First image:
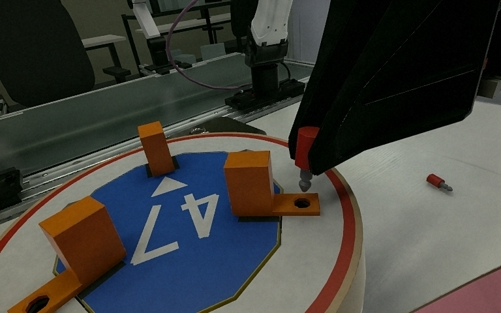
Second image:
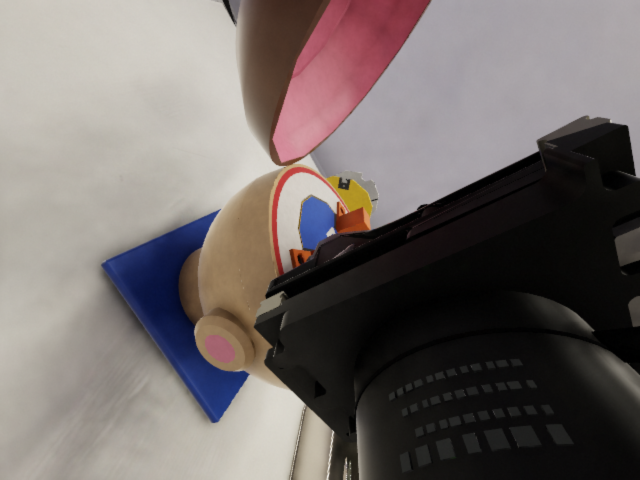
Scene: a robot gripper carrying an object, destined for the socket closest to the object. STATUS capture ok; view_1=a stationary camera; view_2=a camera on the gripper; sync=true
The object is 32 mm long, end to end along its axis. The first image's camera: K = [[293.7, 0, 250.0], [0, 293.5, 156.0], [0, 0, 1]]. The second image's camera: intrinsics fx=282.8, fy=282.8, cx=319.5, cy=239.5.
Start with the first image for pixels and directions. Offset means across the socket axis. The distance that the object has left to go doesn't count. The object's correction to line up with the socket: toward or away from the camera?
Toward
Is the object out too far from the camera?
Yes
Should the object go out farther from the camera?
No
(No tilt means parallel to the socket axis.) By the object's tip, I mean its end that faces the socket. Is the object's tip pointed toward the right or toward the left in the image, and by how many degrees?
Toward the left, 8°
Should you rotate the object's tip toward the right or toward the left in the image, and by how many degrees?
Toward the right, 8°
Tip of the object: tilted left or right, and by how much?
Left by 8°
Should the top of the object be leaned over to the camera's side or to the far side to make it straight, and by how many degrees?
To the camera's side, 3 degrees.
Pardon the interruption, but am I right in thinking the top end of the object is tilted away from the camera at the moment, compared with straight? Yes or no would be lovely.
Yes
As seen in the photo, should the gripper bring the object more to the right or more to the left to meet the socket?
It should bring it more to the left.
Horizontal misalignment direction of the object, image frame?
right
